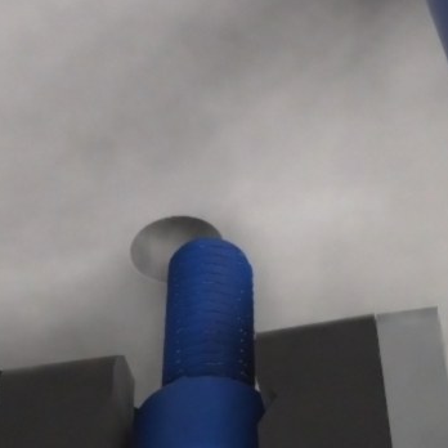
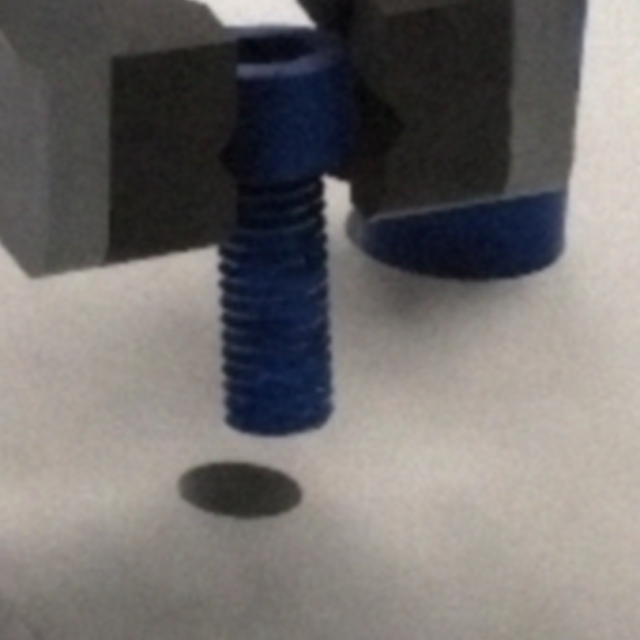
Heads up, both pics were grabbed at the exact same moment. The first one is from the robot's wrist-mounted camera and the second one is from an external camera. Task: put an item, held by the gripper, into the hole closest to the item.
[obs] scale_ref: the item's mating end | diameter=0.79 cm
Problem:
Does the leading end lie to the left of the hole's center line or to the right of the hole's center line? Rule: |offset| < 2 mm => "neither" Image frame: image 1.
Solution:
Right
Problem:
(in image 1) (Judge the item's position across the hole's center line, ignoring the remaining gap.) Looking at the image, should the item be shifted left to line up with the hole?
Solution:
Yes
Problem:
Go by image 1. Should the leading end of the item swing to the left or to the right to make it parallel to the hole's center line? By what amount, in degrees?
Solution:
Left, 5.5 deg
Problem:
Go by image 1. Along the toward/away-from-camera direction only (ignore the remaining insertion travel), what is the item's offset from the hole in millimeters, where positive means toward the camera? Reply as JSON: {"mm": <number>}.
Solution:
{"mm": 1.6}
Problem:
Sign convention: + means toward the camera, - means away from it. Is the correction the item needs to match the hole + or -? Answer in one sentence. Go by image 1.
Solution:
The correction is -.
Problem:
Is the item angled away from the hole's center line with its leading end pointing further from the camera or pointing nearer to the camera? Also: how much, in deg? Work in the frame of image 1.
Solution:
Further, 6.7 deg
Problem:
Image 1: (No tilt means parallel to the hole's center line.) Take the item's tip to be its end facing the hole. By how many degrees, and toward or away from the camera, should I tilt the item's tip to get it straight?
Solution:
6.7 degrees, toward the camera.
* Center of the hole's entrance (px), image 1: (177, 251)
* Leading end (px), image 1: (210, 270)
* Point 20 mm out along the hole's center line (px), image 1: (194, 418)
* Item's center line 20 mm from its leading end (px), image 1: (207, 430)
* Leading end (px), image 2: (279, 419)
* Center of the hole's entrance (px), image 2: (239, 488)
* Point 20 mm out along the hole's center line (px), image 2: (262, 234)
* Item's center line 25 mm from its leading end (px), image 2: (265, 87)
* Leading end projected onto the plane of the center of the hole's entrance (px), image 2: (273, 477)
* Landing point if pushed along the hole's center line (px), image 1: (205, 235)
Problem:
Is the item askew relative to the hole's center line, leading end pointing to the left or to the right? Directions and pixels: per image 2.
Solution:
Right
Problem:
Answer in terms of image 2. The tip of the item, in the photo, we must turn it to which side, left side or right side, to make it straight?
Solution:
left
